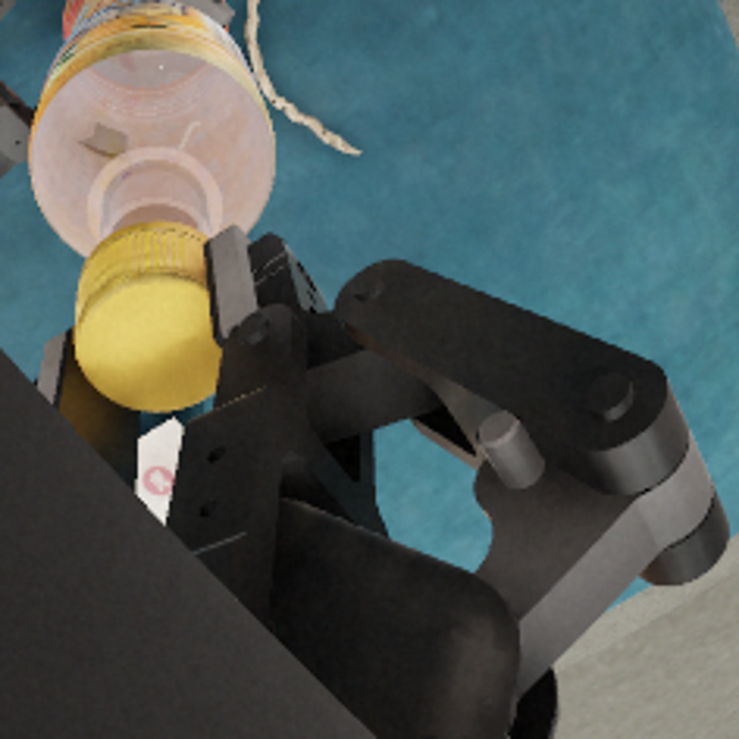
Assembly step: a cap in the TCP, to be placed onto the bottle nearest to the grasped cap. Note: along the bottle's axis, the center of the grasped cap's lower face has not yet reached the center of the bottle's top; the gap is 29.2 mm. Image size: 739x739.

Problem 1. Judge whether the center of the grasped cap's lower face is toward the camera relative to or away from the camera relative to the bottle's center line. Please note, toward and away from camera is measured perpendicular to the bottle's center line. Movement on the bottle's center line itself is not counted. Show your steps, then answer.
Leading end at (157, 292), bottle at (156, 248)
Gap along the axis ≈ 29.2 mm
Pushed straight on, it lands at (155, 225)
Its miss has a component of 23.1 px toward the camera
Scale that way ≈ 4.05 px/mm
Offset = 23.1 / 4.05 = 5.7 mm
Answer: Toward
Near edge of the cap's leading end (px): (155, 220)
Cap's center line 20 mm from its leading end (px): (157, 346)
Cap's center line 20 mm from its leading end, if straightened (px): (158, 348)
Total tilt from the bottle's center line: 1 degree
